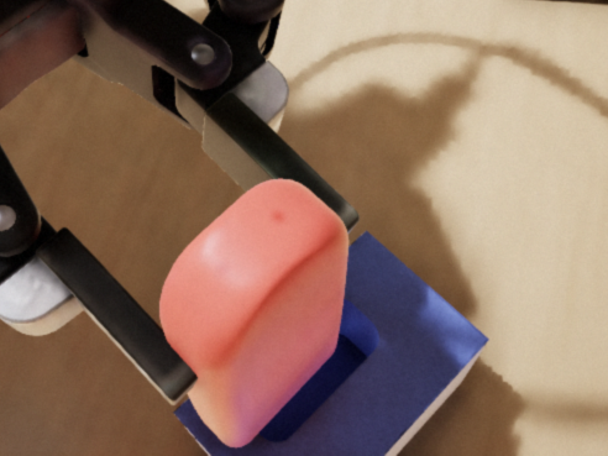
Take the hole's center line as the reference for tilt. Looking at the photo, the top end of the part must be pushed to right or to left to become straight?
left
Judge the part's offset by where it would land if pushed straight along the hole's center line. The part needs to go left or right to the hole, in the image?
Right
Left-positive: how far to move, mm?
-11.1 mm
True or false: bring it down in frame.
False
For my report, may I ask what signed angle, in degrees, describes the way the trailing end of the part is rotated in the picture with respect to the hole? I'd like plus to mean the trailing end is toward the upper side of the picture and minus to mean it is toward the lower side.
-4°
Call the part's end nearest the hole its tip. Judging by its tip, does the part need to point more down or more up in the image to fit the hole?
down
